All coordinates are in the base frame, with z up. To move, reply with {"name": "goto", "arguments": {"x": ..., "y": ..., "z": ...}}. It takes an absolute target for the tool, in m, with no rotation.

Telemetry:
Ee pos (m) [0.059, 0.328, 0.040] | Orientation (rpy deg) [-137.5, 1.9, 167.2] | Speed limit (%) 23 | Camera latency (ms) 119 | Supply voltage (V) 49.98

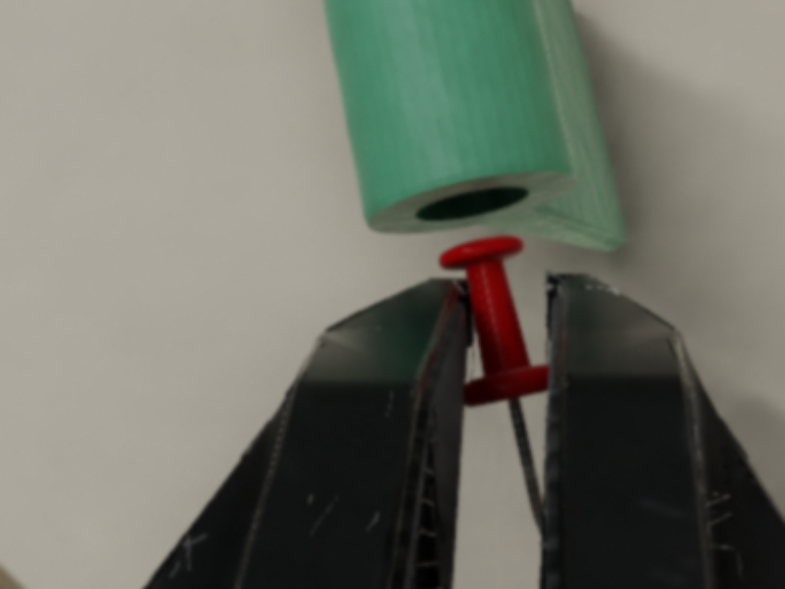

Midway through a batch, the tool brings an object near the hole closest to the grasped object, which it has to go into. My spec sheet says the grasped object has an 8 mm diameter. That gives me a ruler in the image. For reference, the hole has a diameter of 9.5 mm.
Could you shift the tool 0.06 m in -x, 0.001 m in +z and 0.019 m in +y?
{"name": "goto", "arguments": {"x": -0.001, "y": 0.347, "z": 0.041}}
